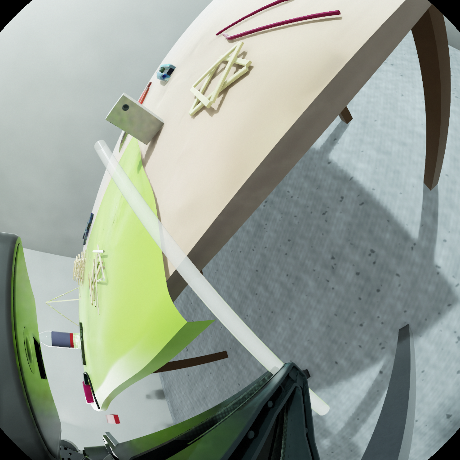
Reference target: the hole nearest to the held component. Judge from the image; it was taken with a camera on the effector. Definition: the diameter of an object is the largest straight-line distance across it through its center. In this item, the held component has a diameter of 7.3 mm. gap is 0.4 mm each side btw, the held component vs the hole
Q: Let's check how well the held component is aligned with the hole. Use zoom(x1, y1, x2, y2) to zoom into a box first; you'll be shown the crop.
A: zoom(50, 80, 160, 190)
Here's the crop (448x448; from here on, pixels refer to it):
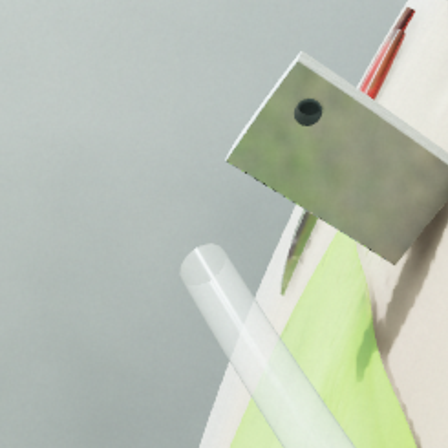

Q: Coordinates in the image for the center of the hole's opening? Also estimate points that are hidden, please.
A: (308, 112)

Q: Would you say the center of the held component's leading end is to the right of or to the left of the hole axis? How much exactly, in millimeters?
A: 9.7 mm left

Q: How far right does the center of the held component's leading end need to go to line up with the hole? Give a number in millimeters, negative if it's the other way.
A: +9.7

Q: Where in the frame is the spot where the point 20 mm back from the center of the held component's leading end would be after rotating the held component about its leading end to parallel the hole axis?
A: (182, 322)

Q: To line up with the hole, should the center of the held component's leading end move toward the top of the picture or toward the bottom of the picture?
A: Down

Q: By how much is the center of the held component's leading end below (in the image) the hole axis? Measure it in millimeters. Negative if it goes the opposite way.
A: -5.8

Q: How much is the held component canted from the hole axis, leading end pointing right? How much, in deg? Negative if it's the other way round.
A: -21

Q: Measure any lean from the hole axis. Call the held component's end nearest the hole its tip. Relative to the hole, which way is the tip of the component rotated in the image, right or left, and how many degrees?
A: Left, 21 degrees

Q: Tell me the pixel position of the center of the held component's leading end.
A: (202, 264)

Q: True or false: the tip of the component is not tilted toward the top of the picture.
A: False

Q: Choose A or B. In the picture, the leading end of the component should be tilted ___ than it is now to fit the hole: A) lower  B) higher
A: A

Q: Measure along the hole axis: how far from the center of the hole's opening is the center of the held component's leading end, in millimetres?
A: Hard to tell from nearly end-on: about 117 to 144 mm. A side view would help.

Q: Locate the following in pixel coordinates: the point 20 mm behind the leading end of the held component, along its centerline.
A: (255, 351)

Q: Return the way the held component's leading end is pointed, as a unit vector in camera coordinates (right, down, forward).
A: [-0.65, -0.76, 0.10]

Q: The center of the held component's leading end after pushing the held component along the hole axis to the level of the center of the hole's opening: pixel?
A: (270, 102)

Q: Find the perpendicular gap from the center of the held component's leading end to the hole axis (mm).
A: 11.3
